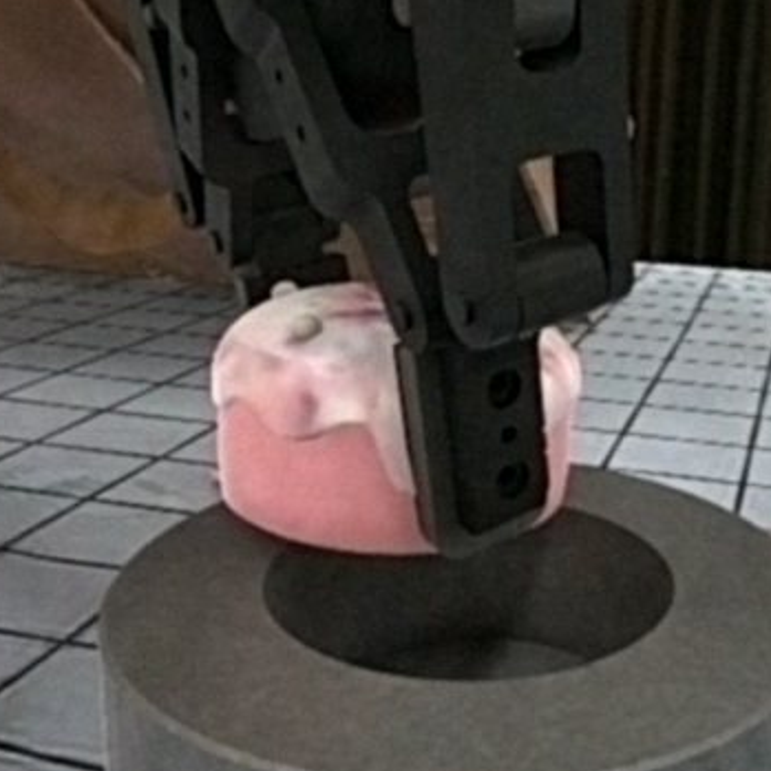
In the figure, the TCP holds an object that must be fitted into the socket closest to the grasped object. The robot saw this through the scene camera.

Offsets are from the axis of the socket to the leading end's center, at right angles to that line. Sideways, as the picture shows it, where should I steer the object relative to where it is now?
Further right
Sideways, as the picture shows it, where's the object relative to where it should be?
Too far left
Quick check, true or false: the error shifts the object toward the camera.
False
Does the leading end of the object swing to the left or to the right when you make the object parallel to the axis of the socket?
Right
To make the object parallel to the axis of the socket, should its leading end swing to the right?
Yes
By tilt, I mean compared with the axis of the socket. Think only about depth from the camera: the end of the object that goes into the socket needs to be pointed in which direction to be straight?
Away from the camera
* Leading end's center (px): (395, 493)
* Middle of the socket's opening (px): (472, 572)
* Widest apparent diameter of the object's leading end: 332 px
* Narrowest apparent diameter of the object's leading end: 115 px
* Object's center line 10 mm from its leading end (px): (398, 443)
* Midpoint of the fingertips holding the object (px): (395, 471)
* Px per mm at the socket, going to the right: 5.9
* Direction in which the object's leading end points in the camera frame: [-0.07, 0.98, 0.18]
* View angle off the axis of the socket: 64 deg
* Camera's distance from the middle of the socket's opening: 19.7 cm
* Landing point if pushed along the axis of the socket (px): (395, 508)
